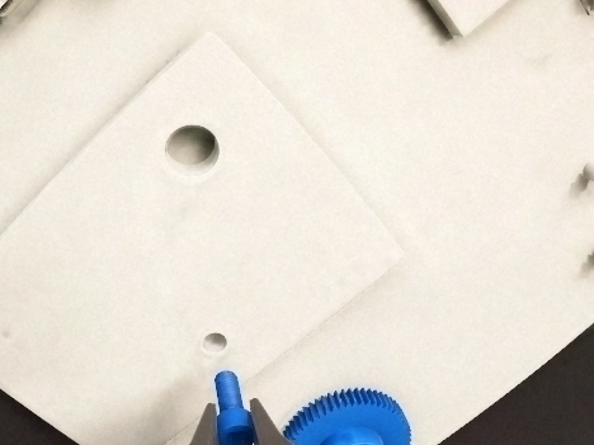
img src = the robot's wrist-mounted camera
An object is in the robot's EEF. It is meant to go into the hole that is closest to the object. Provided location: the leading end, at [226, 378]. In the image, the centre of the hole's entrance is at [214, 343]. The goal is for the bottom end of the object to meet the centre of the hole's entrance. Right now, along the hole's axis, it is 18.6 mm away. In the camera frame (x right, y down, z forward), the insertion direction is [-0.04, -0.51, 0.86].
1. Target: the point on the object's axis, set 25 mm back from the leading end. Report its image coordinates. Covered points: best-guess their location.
[235, 430]
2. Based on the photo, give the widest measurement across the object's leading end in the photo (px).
23 px
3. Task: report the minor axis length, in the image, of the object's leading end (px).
17 px
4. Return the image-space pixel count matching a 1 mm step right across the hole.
2.7
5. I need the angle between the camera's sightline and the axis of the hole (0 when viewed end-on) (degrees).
34°
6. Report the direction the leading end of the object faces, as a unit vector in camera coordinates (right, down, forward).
[-0.07, -0.59, 0.81]
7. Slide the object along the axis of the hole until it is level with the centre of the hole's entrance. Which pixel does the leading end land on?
[221, 349]
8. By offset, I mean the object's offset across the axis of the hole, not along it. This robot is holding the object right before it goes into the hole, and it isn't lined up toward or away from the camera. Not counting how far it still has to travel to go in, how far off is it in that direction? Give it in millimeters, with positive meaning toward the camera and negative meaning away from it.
-3 mm
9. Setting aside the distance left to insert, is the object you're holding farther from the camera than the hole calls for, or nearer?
Farther
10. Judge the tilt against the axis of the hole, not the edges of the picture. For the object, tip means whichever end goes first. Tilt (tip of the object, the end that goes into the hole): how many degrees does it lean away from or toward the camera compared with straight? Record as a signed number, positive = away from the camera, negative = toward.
-5°
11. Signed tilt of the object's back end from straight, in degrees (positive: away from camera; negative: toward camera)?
+5°
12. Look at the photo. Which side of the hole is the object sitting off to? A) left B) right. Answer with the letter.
B
